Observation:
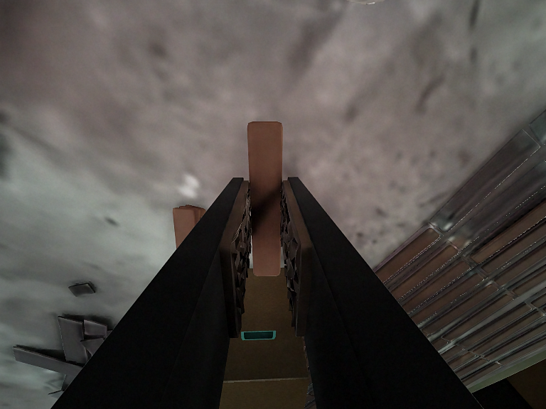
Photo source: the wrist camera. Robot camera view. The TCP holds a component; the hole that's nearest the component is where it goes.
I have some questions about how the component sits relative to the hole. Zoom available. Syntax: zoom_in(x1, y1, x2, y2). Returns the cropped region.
zoom_in(160, 150, 390, 380)
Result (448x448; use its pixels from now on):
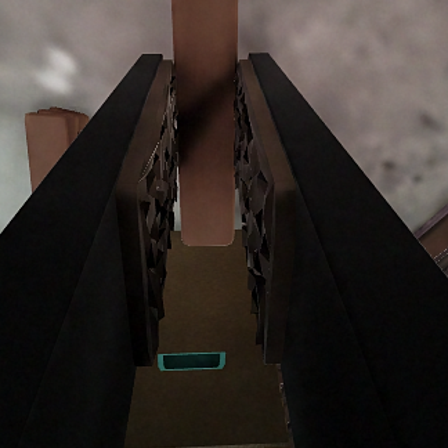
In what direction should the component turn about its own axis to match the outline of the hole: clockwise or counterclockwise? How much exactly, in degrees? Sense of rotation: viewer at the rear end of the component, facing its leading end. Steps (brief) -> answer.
Across its leading end, its midline runs from (182, 246) to (233, 245)
Matched to the hole, that would run from (182, 246) to (232, 245)
So it's rolled about 2° clockwise
So: counterclockwise, 2°
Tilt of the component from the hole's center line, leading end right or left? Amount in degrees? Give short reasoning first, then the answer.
Leading end at (207, 245)
50 mm back along its center line: (205, 33)
If it were straight, that would be at (209, 37)
The difference has a component of 4.4 px left
At about 5.41 px/mm, that's 4.4 / 5.41 = 0.8 mm
Its rear end leans asin(0.8 / 50) = 1° that way, so its leading end points right
So: right, 1°
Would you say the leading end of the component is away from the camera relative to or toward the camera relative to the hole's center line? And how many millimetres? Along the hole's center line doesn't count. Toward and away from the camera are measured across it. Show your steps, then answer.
Leading end at (207, 245), hole at (191, 361)
Gap along the axis ≈ 33.2 mm
Pushed straight in, it lands at (206, 339)
Its miss has a component of 21.7 px away from the camera
Scale that way ≈ 3.7 px/mm
Offset = 21.7 / 3.7 = 5.9 mm
So: away, 5.9 mm
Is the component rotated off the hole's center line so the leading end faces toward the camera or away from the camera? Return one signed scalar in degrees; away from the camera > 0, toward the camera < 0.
-4
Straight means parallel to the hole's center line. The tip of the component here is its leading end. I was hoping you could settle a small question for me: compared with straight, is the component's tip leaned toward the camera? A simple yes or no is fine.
Yes
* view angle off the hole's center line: 32°
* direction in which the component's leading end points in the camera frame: [0.00, 0.93, 0.37]
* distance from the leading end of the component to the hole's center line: 7.1 mm
